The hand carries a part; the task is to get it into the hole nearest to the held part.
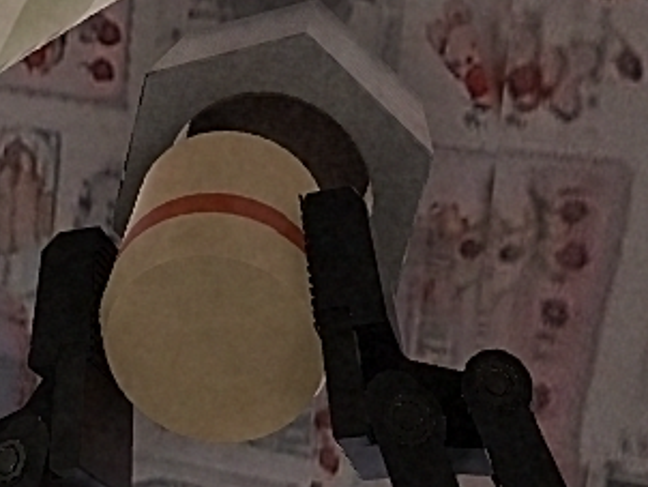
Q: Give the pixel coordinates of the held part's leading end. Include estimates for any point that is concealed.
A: (230, 215)
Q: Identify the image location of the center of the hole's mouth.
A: (265, 193)
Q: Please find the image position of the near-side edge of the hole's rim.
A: (298, 97)
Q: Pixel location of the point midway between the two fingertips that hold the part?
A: (212, 223)
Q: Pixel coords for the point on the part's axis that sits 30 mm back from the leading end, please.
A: (212, 346)
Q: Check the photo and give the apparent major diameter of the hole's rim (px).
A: 213 px
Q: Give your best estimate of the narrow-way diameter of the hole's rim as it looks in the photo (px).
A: 197 px
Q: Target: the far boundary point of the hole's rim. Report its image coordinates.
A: (233, 287)
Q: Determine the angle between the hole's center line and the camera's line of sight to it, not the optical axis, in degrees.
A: 21°
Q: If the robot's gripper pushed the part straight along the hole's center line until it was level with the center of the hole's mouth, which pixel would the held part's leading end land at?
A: (233, 208)
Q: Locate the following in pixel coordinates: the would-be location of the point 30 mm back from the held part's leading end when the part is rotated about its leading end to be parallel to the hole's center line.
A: (197, 304)
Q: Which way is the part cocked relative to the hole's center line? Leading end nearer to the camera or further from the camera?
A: nearer
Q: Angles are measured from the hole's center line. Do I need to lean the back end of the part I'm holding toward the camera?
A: Yes.
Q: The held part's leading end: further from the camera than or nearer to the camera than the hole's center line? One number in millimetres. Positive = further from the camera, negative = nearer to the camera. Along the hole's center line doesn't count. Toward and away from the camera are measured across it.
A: 4.3
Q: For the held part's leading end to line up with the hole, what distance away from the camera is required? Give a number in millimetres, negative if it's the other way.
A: -4.3
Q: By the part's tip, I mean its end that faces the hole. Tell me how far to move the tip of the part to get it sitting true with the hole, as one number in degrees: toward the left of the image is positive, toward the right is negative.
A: -7°
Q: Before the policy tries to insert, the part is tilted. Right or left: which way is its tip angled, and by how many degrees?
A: Left, 7 degrees
